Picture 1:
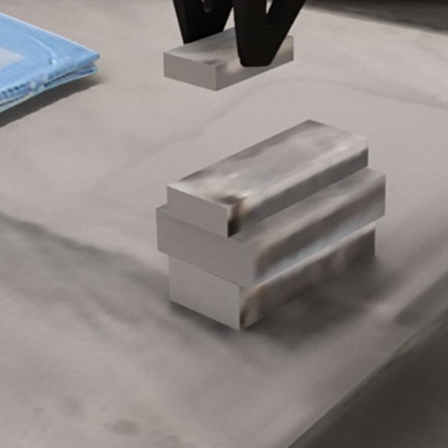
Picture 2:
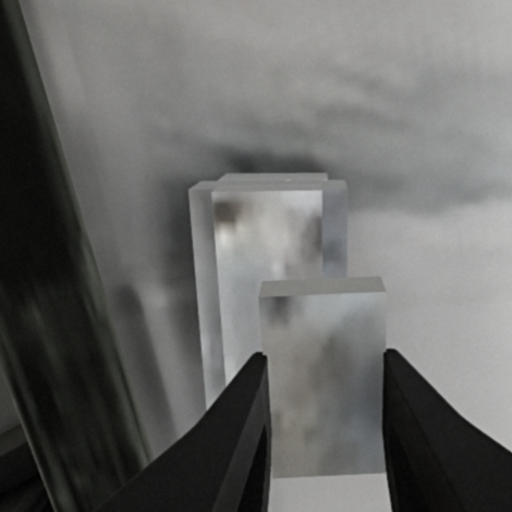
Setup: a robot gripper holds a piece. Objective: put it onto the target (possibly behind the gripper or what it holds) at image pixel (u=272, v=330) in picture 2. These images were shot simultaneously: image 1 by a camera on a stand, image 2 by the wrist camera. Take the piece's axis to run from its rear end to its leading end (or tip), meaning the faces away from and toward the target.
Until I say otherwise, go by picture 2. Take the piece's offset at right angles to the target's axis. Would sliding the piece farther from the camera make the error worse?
No
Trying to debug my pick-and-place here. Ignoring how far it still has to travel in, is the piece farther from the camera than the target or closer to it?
Closer
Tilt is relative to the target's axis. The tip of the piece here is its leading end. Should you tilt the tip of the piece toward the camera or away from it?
away
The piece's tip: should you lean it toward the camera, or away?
away
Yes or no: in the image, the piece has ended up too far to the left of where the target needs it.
No
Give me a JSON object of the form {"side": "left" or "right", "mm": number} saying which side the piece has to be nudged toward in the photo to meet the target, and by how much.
{"side": "left", "mm": 13.8}
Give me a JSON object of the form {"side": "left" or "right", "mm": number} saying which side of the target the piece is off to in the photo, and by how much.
{"side": "right", "mm": 13.8}
